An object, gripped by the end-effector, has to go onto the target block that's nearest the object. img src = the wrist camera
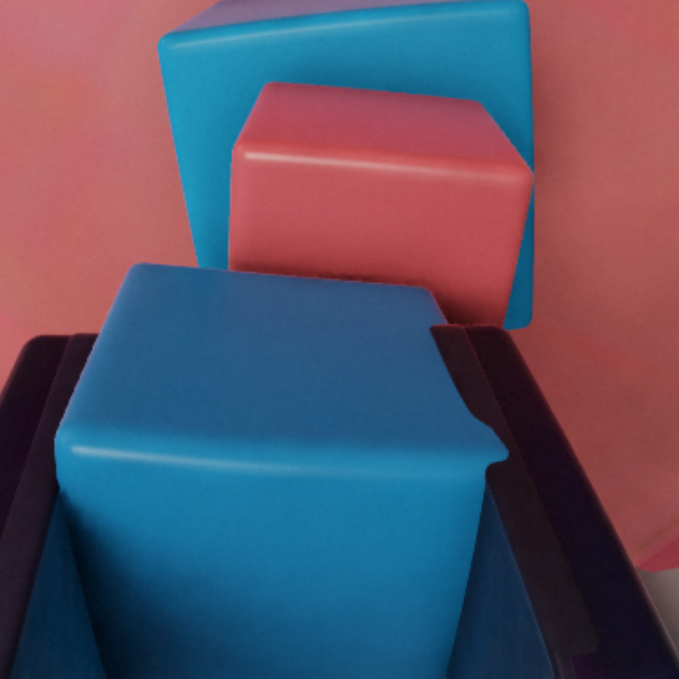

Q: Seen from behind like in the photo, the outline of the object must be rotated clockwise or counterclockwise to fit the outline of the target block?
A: counterclockwise

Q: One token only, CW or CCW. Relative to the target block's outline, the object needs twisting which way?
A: CCW

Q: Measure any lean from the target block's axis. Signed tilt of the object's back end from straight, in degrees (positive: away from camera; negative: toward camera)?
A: -5°

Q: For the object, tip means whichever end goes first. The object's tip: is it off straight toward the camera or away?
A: Away, by 5°.

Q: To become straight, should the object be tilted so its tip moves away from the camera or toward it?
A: It should be tilted so its tip moves toward the camera.

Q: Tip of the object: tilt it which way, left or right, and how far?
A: 6° to the right

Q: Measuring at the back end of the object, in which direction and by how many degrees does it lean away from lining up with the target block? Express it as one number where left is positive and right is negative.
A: -6°

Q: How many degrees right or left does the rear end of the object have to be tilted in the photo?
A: 6° left.

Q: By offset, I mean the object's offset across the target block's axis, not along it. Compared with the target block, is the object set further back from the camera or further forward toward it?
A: Further back

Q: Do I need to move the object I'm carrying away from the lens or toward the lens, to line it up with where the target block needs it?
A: I need to move it toward the lens.

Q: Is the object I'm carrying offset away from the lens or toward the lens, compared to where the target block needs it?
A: It's offset away from the lens.

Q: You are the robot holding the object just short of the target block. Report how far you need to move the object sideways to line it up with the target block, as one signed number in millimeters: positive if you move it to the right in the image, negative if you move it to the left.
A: +9.7 mm
